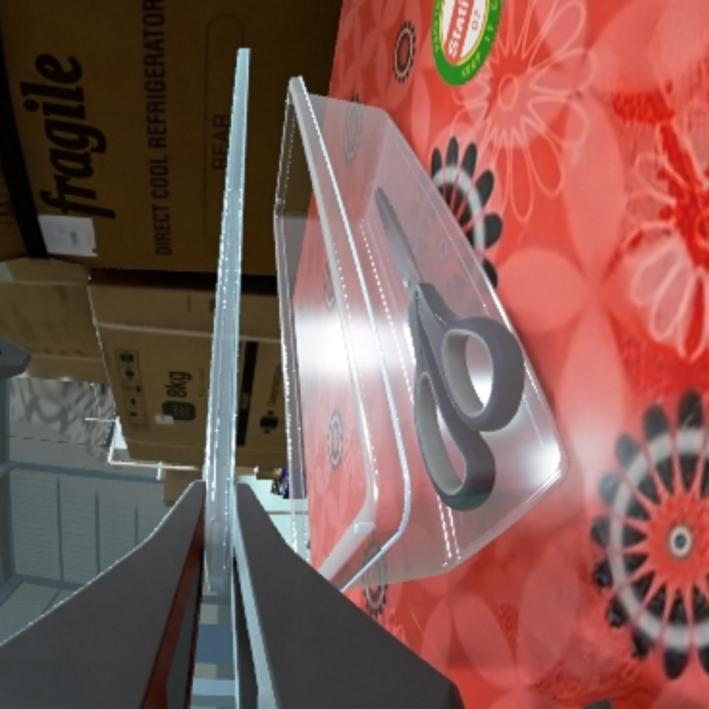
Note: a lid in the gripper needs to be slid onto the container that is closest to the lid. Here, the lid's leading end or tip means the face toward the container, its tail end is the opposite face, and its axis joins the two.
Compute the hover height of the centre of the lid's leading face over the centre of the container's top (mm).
27.4
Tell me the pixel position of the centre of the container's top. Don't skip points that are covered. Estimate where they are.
(296, 276)
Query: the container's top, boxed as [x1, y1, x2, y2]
[273, 73, 383, 620]
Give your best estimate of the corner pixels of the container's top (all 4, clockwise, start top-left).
(290, 73), (383, 517), (294, 620), (273, 218)
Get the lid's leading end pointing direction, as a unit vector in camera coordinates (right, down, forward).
[1.00, 0.05, 0.04]
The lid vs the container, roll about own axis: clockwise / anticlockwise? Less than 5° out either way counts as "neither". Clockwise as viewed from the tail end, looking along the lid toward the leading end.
clockwise
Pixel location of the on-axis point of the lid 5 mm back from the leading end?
(227, 261)
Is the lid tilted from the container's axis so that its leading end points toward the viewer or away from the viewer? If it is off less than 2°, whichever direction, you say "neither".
neither
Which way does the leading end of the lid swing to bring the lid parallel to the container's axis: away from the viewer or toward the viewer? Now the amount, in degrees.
0°
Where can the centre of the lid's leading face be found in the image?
(238, 262)
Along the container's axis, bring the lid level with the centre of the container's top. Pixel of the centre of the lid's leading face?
(294, 265)
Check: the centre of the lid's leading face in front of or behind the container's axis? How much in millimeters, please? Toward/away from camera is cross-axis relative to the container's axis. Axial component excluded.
Can't tell exactly from this view: probably between 7.0 mm in front and 19.0 mm behind. A closer look or another angle would help.
